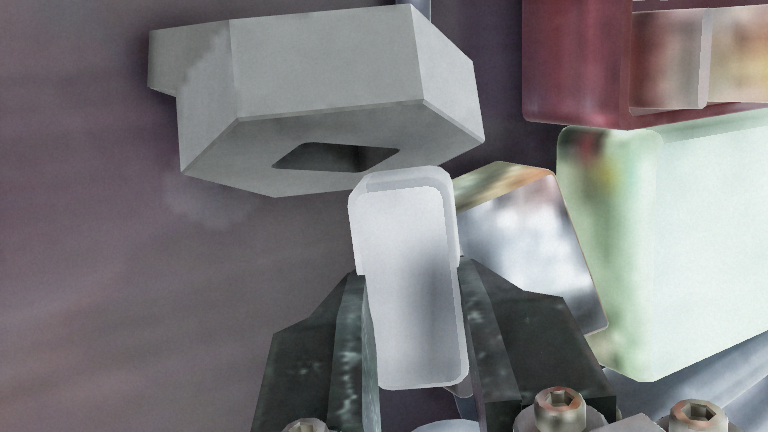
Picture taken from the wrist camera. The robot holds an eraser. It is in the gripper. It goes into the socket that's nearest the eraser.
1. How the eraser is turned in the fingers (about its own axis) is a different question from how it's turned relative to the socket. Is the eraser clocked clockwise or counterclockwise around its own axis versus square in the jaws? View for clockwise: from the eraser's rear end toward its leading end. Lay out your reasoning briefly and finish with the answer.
Across its leading end, its midline runs from [355, 177] to [443, 168]
Square in the fingers, that would run from [355, 179] to [443, 167]
So it's rolled about 8° counterclockwise
=> counterclockwise
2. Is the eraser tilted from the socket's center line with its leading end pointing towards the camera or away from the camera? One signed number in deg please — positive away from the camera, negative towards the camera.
-26
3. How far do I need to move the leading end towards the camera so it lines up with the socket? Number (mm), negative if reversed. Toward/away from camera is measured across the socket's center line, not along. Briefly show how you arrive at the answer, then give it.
Leading end at [399, 173], socket at [335, 158]
Gap along the axis ≈ 9.1 mm
Pushed straight in, it lands at [393, 127]
Its miss has a component of 23.8 px towards the camera
Scale that way ≈ 1.54 px/mm
Offset = 23.8 / 1.54 = 15.5 mm
=> -15.5
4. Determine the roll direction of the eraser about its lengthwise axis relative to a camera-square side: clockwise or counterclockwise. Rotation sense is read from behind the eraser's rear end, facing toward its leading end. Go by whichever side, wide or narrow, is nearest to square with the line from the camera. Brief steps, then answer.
Across its leading end, its midline runs from [355, 177] to [443, 168]
Square to the camera, that would run from [355, 179] to [443, 167]
So it's rolled about 7° counterclockwise
=> counterclockwise
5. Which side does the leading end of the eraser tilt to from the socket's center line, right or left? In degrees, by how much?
left, 1°
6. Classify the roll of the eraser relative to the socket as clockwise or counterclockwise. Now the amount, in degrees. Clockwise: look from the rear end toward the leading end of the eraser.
counterclockwise, 43°
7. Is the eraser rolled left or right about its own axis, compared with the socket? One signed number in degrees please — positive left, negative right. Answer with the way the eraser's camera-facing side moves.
+43
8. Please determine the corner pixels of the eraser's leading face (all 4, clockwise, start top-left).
[361, 170], [445, 162], [442, 176], [349, 185]
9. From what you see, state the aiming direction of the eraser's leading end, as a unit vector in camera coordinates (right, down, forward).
[-0.13, -0.96, -0.24]
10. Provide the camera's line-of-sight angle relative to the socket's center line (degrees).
73°
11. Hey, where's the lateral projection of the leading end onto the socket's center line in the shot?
[340, 200]
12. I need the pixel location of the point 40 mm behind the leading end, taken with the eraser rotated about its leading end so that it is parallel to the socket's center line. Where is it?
[428, 391]
